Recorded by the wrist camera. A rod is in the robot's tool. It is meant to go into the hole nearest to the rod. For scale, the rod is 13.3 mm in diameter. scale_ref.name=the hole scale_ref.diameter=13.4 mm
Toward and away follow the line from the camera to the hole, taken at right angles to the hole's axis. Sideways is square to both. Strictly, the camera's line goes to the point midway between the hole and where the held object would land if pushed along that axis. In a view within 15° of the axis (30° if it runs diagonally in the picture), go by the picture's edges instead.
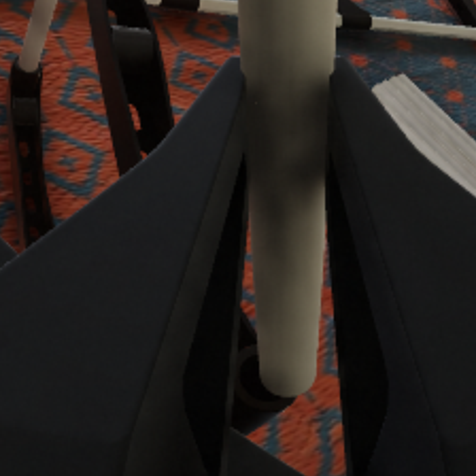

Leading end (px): (287, 373)
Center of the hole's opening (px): (264, 378)
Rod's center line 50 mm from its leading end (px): (287, 265)
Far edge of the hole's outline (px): (281, 363)
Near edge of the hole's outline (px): (247, 392)
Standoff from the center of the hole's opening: 6.4 mm
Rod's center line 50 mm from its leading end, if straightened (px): (392, 277)
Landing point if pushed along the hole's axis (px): (277, 382)
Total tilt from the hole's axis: 24°
